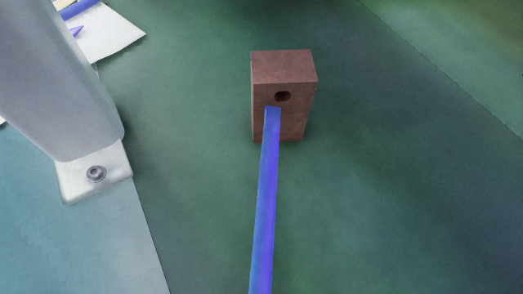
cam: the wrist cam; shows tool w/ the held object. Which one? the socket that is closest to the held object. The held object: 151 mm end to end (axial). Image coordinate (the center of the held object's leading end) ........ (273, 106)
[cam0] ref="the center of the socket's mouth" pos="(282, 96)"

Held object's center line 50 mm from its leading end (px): (266, 194)
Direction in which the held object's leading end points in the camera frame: [0.08, -0.85, 0.52]
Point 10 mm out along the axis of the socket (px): (284, 110)
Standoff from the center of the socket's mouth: 7.0 mm
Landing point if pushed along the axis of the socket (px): (271, 96)
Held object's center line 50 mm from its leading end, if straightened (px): (283, 194)
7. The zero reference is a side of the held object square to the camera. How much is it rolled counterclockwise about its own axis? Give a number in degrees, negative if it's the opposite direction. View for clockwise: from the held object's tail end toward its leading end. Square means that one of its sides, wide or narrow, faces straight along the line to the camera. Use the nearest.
-8
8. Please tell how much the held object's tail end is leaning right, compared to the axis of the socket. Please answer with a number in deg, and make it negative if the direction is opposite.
-8
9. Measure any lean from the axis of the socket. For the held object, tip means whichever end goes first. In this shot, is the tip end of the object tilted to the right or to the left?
It's tilted to the right.
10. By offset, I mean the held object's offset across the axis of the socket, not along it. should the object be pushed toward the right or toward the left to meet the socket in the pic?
toward the right
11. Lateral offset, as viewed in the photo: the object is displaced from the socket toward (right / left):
Left
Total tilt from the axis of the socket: 9 degrees
